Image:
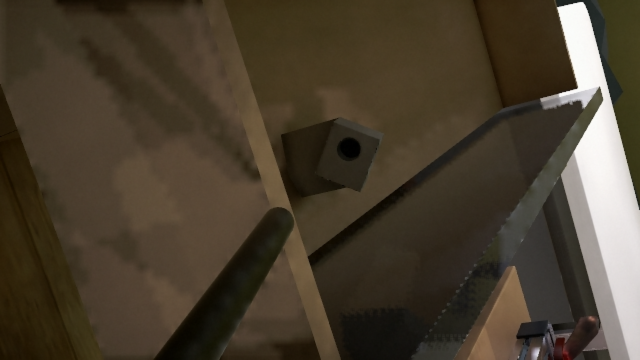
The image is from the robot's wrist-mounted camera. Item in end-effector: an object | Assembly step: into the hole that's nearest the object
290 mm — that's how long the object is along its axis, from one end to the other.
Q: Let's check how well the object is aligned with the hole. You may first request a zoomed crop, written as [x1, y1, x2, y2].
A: [210, 100, 410, 300]
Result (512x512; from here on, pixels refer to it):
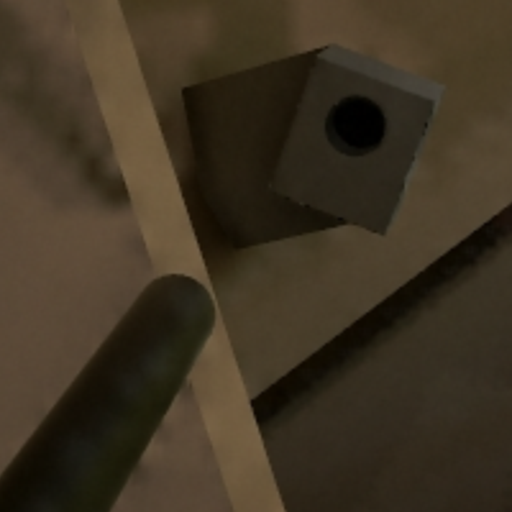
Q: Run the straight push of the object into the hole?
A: Not yet. Tilt the object's back end 3 degrees to the left, pivoting on its leading end. Shift the object 2 mm to the left and 3 mm toward the bottom of the picture. Then push it straight in.
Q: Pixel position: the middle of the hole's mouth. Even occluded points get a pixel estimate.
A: (355, 126)
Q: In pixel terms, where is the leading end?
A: (176, 313)
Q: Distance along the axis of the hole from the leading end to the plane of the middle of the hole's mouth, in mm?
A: Can't tell exactly when looking along the axis: probably 168 to 207 mm. A look from the side would settle it.
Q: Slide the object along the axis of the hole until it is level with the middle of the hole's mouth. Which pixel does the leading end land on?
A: (362, 114)
